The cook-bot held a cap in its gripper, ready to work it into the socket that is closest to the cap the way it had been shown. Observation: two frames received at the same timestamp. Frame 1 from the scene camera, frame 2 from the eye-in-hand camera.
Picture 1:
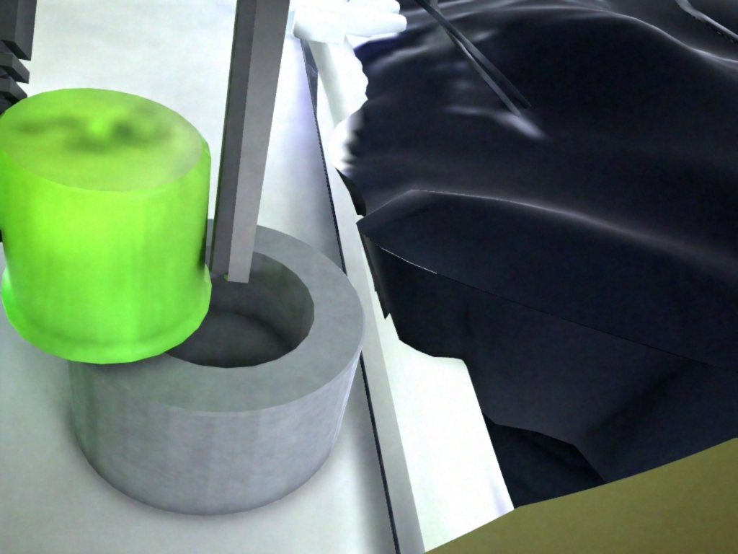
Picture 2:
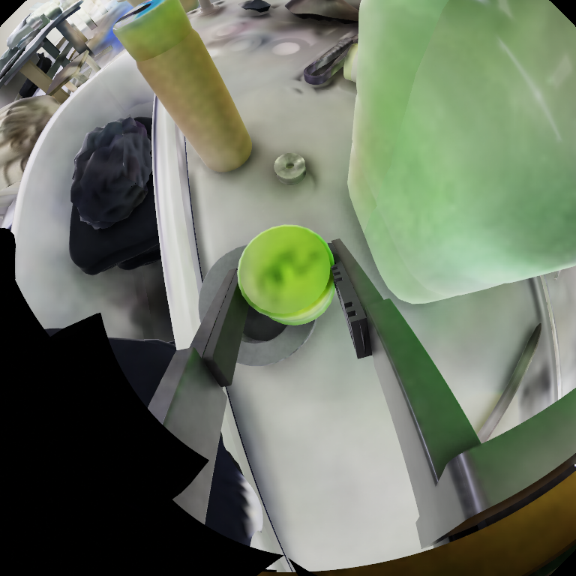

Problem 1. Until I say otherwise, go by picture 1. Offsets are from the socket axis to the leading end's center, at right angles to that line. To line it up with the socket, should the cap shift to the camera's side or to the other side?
the other side

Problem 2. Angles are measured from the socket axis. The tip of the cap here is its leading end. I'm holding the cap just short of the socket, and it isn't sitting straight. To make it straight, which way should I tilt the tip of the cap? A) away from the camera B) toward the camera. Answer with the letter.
B

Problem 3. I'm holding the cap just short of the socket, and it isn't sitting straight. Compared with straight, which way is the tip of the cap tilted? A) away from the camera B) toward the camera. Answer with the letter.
A

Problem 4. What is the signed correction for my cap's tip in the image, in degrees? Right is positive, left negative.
2°

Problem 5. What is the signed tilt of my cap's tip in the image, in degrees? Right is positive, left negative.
-2°
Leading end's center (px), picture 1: (111, 291)
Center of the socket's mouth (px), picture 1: (223, 300)
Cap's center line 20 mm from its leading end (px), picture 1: (112, 208)
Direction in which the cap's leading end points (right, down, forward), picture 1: [-0.25, 0.73, 0.64]
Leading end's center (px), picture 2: (294, 284)
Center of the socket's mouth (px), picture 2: (253, 303)
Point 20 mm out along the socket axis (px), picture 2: (240, 299)
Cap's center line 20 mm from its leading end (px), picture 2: (285, 273)
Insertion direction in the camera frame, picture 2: [0.14, 0.14, 0.98]
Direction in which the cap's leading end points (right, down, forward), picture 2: [0.19, 0.19, 0.96]
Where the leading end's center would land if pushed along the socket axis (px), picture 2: (295, 285)
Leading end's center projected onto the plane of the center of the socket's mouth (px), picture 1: (111, 305)

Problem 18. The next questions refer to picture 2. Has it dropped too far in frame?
No

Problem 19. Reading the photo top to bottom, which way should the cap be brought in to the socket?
Toward the bottom

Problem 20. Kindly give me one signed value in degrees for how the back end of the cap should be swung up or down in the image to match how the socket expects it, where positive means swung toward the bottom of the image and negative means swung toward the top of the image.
+3°

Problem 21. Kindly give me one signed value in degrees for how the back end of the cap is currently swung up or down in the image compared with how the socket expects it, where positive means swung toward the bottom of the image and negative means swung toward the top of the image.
-3°
